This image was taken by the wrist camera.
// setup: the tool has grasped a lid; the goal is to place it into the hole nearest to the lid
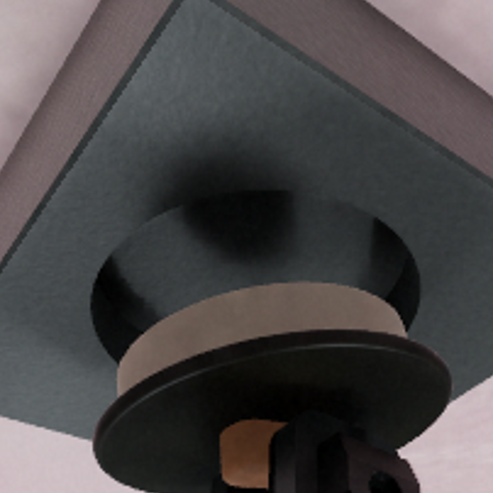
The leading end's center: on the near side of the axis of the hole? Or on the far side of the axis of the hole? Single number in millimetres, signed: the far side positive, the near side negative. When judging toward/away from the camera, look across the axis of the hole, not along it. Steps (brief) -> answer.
Leading end at (261, 362), hole at (257, 315)
Gap along the axis ≈ 15.8 mm
Pushed straight in, it lands at (255, 290)
Its miss has a component of 25.0 px to the near side
Scale that way ≈ 3.56 px/mm
Offset = 25.0 / 3.56 = 7.0 mm
Final answer: -7.0
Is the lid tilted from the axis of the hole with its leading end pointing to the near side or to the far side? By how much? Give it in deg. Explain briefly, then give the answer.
If it were straight, the lid would be seen about 54° from end-on
It's seen about 63° from end-on
Its back end leans 63 - 54 = 9° to the far side, so its leading end points to the near side
Final answer: 9° to the near side
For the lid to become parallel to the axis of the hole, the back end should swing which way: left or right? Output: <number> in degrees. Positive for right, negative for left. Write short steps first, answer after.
Leading end at (261, 362)
10 mm back along its center line: (272, 415)
If it were straight, that would be at (266, 412)
The difference has a component of 5.8 px right
At about 6.07 px/mm, that's 5.8 / 6.07 = 1.0 mm
Its back end leans asin(1.0 / 10) = 6° that way, so its leading end points left
Final answer: -6
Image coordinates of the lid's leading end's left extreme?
(119, 388)
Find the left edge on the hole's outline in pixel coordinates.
(94, 330)
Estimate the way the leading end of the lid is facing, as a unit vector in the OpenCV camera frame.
[-0.19, -0.92, 0.35]
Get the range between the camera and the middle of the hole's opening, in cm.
15.8 cm
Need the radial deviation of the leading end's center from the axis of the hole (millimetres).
7.0
